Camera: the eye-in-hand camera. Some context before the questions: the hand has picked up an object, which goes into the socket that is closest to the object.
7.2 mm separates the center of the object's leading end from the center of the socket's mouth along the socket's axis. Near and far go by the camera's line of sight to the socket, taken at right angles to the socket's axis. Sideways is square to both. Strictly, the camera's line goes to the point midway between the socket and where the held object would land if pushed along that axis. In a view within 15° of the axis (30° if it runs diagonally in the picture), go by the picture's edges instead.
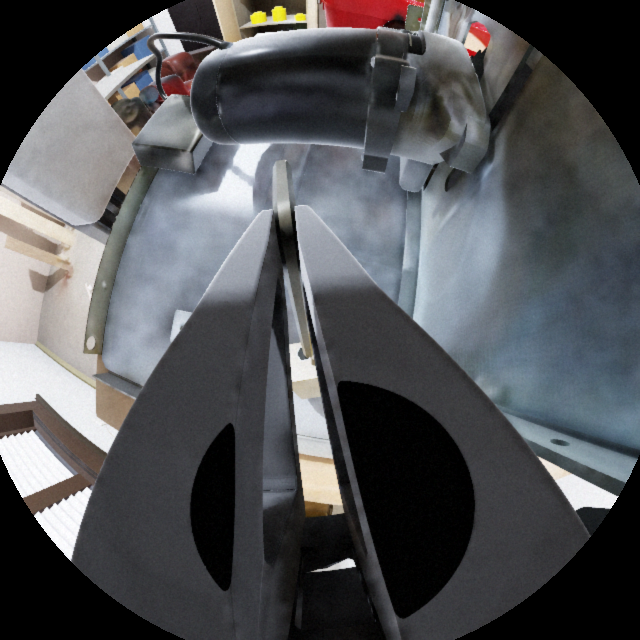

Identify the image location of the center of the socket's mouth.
(304, 353)
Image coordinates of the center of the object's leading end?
(308, 353)
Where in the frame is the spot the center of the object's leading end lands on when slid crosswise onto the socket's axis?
(301, 348)
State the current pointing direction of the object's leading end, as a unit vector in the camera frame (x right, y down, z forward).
[0.02, 0.47, 0.88]
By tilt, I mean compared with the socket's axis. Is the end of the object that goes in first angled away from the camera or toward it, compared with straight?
away
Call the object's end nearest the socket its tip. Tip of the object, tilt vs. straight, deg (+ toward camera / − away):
-3°
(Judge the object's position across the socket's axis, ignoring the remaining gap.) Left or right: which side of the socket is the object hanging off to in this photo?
right
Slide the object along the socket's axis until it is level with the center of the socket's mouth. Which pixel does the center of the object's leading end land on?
(310, 358)
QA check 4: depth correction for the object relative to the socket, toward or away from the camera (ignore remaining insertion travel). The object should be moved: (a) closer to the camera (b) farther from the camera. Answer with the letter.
b
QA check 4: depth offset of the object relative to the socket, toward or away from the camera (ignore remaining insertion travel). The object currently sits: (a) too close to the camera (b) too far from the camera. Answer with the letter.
a
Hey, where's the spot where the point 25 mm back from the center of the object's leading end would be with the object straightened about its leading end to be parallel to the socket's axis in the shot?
(299, 331)
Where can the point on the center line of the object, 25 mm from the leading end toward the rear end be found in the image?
(304, 332)
